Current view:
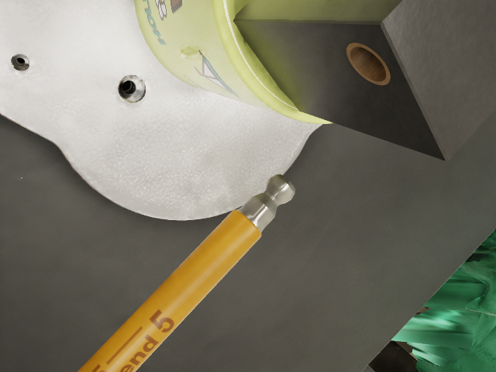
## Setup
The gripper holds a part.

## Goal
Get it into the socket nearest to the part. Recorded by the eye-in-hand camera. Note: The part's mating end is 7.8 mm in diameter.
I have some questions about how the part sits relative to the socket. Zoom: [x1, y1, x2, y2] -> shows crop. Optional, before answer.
[110, 0, 400, 290]
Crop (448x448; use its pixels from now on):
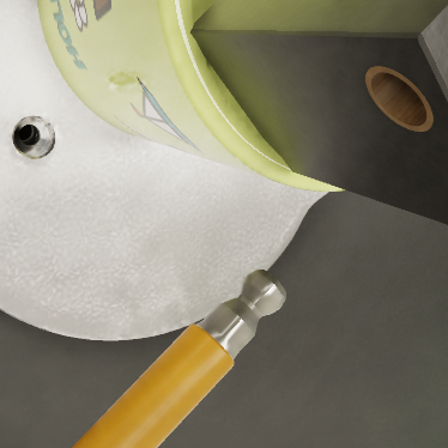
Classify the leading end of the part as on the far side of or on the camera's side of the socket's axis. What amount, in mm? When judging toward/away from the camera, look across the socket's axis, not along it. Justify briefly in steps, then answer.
Leading end at (273, 280), socket at (398, 99)
Gap along the axis ≈ 25.5 mm
Pushed straight in, it lands at (399, 145)
Its miss has a component of 32.6 px away from the camera
Scale that way ≈ 3.56 px/mm
Offset = 32.6 / 3.56 = 9.2 mm
Final answer: far side, 9.2 mm
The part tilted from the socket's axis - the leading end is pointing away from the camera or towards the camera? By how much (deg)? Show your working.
Leading end at (273, 280)
20 mm back along its center line: (168, 391)
If it were straight, that would be at (169, 391)
The difference has a component of 1.2 px towards the camera
At about 0.65 px/mm, that's 1.2 / 0.65 = 1.8 mm
Its rear end leans asin(1.8 / 20) = 5° that way, so its leading end points away from the camera
Final answer: away, 5 degrees
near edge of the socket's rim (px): (410, 86)
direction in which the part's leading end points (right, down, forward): [0.68, -0.71, 0.17]
